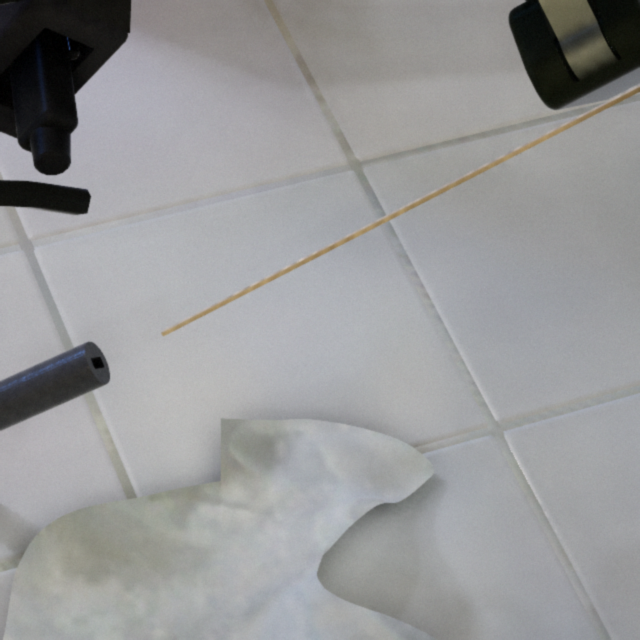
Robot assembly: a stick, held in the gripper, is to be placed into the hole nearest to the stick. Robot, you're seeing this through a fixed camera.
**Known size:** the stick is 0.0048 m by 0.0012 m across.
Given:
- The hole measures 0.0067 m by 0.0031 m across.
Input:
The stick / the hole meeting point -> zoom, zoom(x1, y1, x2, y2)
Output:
zoom(30, 190, 270, 430)
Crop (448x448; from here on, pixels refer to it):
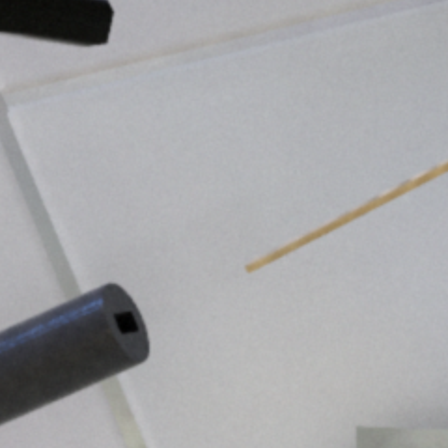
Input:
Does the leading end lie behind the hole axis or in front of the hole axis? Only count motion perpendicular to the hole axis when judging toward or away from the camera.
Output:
In front
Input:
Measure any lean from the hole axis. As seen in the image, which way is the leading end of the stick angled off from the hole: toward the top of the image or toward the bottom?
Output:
bottom
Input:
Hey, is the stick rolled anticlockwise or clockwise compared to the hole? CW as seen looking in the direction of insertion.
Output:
Anticlockwise
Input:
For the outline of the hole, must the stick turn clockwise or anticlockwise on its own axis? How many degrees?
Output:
Clockwise, 13 deg
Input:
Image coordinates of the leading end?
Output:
(250, 266)
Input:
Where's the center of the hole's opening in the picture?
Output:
(126, 322)
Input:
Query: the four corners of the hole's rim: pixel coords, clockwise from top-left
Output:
(112, 313), (131, 311), (139, 331), (121, 334)
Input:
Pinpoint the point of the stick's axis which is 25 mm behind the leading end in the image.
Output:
(397, 190)
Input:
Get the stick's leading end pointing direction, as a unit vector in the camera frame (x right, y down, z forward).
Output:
[-0.84, 0.42, 0.34]
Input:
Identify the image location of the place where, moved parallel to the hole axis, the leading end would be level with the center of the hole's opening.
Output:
(104, 331)
